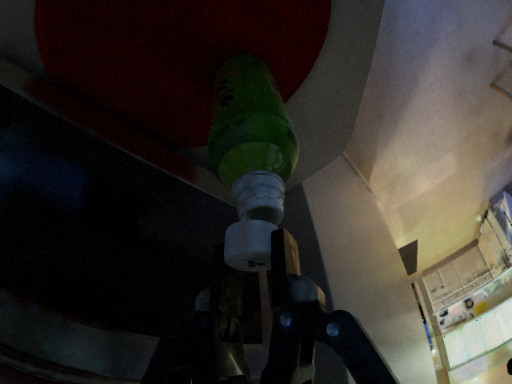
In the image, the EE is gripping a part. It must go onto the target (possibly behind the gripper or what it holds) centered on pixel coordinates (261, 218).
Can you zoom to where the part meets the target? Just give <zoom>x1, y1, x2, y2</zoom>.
<zoom>190, 180, 300, 290</zoom>
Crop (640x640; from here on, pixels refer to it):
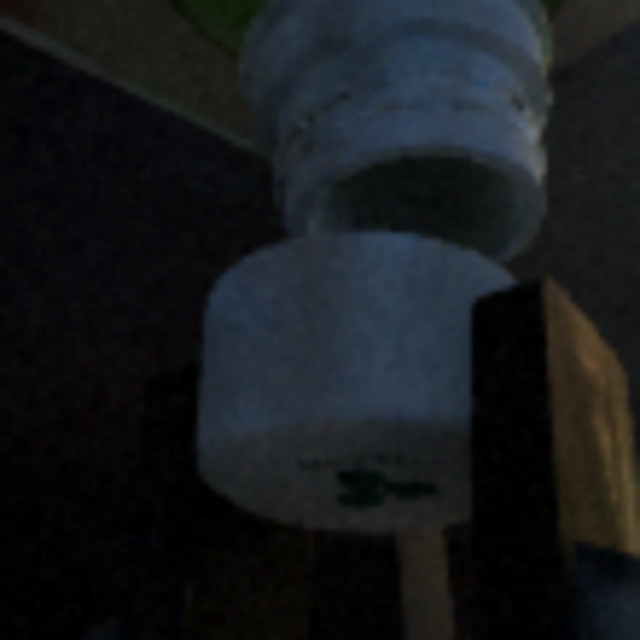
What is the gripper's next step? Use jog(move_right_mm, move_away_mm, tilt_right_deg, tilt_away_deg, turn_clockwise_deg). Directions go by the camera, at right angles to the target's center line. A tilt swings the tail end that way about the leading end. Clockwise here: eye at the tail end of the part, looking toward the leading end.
jog(5.4, -2.0, 6, -3, 0)
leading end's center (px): (368, 308)
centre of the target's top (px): (417, 224)
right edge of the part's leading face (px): (529, 304)
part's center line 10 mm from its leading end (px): (366, 406)
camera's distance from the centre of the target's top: 13.2 cm
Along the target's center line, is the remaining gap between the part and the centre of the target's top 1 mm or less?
no
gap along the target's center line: 7.5 mm
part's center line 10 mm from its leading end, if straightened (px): (377, 403)
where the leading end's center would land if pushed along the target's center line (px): (361, 242)
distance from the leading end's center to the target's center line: 5.8 mm
